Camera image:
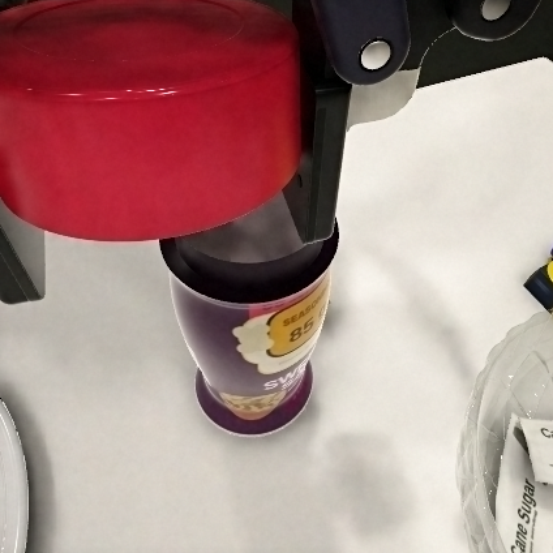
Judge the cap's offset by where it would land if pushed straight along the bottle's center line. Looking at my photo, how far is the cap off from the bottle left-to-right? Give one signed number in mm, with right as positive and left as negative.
-17.9 mm

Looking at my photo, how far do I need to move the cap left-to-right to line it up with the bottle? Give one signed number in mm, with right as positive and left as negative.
+17.9 mm

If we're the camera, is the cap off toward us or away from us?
toward us

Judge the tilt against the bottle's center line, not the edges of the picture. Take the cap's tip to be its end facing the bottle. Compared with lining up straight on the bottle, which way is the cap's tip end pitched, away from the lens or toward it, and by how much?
Toward the lens, 11°
